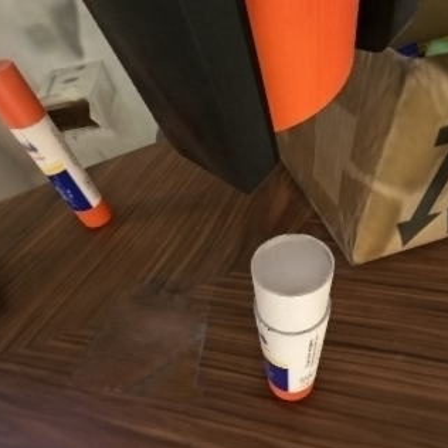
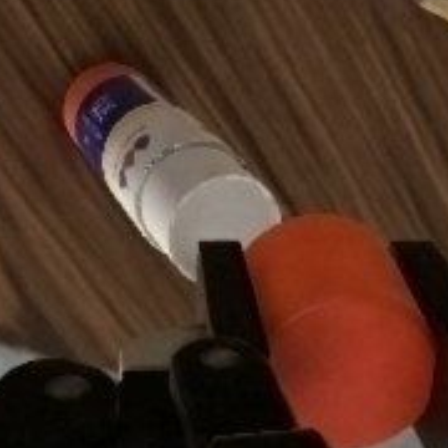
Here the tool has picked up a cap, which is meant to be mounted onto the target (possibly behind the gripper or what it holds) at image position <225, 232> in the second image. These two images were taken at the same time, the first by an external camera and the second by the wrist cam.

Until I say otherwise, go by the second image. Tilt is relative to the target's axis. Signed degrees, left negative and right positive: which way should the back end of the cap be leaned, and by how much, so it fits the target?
+13.0°
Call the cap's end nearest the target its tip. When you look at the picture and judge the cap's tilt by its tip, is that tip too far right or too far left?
The tip is too far right.
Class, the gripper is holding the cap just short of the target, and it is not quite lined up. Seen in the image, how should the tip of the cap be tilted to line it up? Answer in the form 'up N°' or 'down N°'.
down 5.2°
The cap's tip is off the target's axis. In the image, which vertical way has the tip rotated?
Up
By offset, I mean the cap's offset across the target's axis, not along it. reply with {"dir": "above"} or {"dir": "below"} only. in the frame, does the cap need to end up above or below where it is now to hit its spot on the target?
{"dir": "below"}
